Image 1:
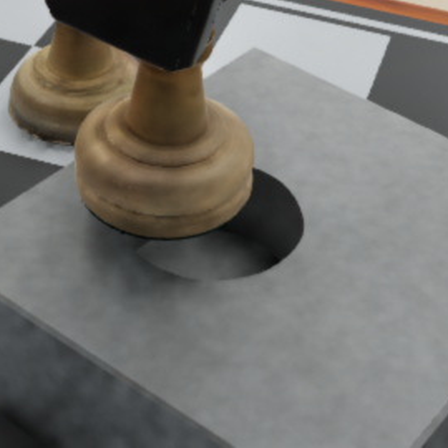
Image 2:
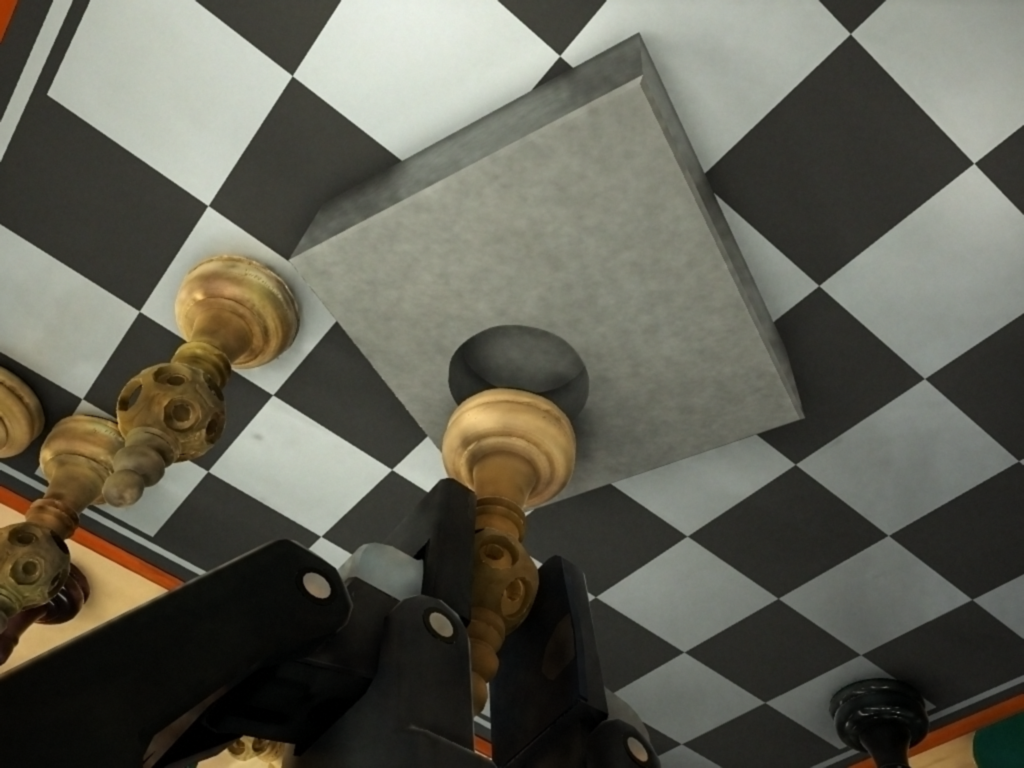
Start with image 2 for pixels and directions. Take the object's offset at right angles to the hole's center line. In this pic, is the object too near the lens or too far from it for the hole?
Too far
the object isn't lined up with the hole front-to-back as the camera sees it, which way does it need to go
forward, toward the camera
